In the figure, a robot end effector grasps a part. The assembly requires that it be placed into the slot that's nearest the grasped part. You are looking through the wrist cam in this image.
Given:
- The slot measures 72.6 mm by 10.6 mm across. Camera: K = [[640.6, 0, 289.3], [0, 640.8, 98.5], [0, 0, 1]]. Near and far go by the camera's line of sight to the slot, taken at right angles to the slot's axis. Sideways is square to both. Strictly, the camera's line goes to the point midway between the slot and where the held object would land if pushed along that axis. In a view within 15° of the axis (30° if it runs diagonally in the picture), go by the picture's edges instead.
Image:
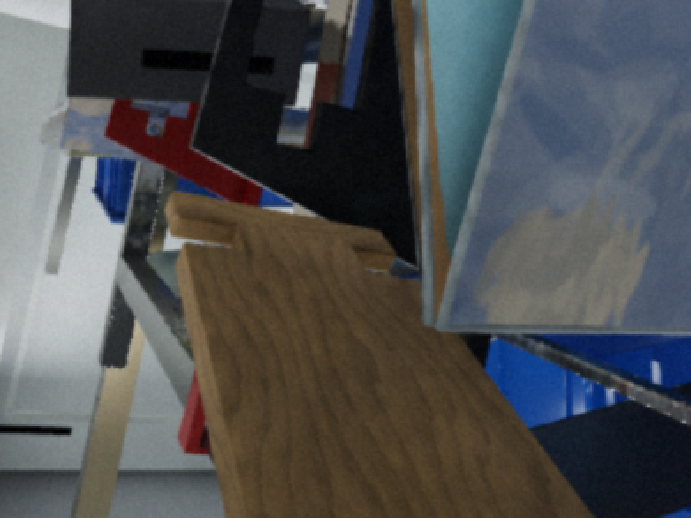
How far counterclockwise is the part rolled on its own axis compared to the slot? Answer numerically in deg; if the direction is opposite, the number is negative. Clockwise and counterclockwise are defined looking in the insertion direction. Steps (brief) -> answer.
Across its leading end, its midline runs from (166, 199) to (376, 239)
Matched to the slot, that would run from (161, 223) to (383, 218)
So it's rolled about 12° clockwise
Final answer: -12
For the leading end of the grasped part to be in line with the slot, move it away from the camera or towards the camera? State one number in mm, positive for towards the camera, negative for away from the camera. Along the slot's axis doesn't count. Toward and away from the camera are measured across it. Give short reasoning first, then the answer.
Leading end at (279, 220), slot at (210, 62)
Gap along the axis ≈ 170.7 mm
Pushed straight in, it lands at (196, 51)
Its miss has a component of 16.1 px towards the camera
Scale that way ≈ 1.75 px/mm
Offset = 16.1 / 1.75 = 9.2 mm
Final answer: -9.2
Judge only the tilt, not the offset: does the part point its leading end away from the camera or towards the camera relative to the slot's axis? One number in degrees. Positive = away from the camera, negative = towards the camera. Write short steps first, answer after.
If it were straight, the part would be seen about 36° from end-on
It's seen about 36° from end-on
Its tail end leans 36 - 36 = 0°
Final answer: 0
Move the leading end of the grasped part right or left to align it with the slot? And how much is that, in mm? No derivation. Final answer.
Right, 4.0 mm
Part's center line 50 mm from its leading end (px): (336, 336)
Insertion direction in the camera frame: [-0.28, -0.37, 0.89]
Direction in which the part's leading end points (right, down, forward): [-0.28, -0.36, 0.89]
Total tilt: 0°
